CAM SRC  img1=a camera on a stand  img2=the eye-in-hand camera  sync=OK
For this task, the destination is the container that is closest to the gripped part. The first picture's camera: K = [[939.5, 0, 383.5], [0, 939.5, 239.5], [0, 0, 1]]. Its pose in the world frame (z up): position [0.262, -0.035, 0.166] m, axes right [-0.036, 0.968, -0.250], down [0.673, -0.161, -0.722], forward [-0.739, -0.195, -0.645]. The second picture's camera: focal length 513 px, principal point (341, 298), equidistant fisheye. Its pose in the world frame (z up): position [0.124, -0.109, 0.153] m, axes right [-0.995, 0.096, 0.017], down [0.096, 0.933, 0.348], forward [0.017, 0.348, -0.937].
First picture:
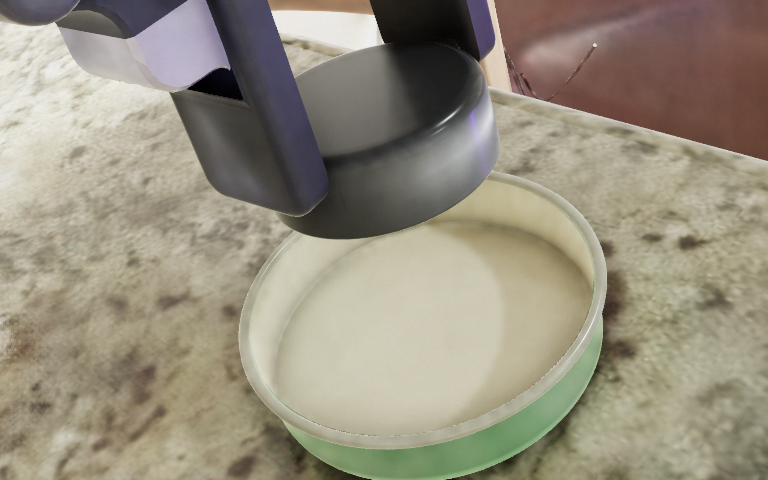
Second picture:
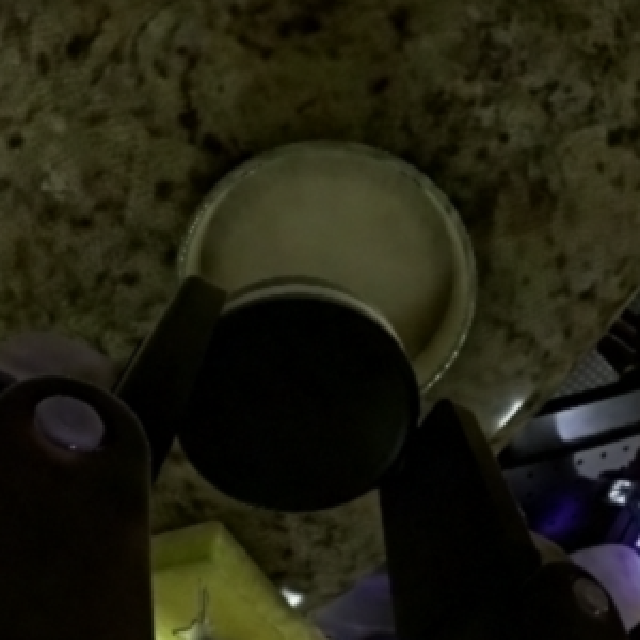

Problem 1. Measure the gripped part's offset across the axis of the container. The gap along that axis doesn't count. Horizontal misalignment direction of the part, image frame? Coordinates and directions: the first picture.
right

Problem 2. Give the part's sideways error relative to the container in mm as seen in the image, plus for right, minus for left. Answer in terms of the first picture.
+1.4 mm

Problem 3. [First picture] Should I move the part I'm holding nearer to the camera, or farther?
I should move it farther.

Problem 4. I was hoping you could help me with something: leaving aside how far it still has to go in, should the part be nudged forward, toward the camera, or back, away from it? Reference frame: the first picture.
back

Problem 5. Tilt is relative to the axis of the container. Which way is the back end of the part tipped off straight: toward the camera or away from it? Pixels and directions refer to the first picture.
The back end is tipped away from the camera.

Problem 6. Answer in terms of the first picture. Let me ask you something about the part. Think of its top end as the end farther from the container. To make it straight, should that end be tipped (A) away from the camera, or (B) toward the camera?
B
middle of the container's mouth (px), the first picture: (414, 287)
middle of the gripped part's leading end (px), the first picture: (384, 168)
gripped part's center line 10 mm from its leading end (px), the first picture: (368, 118)
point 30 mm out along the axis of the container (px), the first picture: (376, 170)
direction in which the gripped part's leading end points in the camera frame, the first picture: [0.26, 0.78, 0.56]
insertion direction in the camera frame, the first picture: [0.25, 0.72, 0.65]
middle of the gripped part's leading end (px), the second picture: (294, 382)
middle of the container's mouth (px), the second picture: (325, 298)
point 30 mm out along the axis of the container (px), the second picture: (323, 355)
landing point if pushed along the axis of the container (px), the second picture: (303, 311)
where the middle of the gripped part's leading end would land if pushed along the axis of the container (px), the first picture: (428, 305)

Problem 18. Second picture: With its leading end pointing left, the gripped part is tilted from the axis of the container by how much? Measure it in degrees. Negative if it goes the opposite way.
6

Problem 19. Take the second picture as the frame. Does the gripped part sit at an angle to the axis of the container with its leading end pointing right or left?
left
